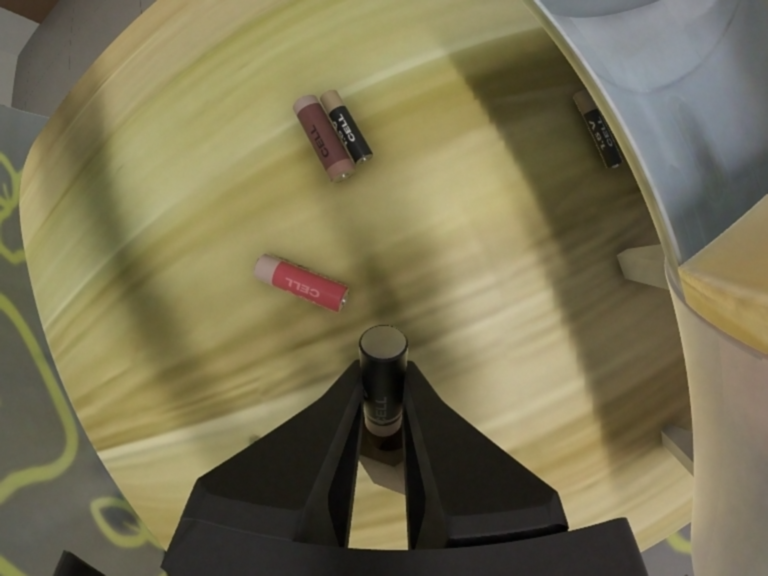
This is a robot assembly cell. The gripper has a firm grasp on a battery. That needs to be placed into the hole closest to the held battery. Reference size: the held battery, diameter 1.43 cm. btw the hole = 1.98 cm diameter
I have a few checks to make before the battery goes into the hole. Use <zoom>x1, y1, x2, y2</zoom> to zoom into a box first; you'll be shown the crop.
<zoom>300, 310, 480, 490</zoom>
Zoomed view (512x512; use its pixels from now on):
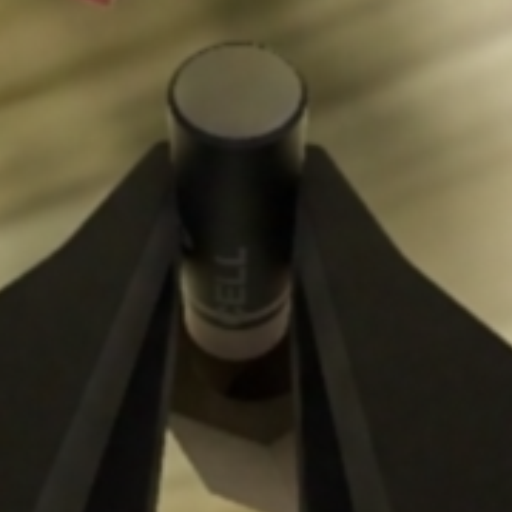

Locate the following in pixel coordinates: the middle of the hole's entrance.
x=258, y=339

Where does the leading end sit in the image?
x=236, y=320

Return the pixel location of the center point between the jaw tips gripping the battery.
x=238, y=181

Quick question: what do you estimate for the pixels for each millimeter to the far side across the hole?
5.9

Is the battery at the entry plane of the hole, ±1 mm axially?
Yes

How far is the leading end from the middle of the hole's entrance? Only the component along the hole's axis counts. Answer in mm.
0.8 mm

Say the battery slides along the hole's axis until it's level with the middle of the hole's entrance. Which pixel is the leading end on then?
x=237, y=322

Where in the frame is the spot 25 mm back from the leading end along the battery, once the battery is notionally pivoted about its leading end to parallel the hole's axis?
x=196, y=216

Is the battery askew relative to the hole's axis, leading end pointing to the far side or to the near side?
Far side

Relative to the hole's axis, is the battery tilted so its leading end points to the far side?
Yes

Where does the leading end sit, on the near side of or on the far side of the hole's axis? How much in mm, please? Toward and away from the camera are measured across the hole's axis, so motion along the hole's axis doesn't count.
3.9 mm to the far side

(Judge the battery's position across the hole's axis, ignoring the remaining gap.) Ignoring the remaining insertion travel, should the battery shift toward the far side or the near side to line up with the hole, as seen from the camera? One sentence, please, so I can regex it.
It should shift toward the near side.

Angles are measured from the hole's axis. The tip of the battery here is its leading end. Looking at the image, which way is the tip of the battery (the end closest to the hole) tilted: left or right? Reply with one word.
left

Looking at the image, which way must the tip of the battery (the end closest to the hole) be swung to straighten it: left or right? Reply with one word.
right
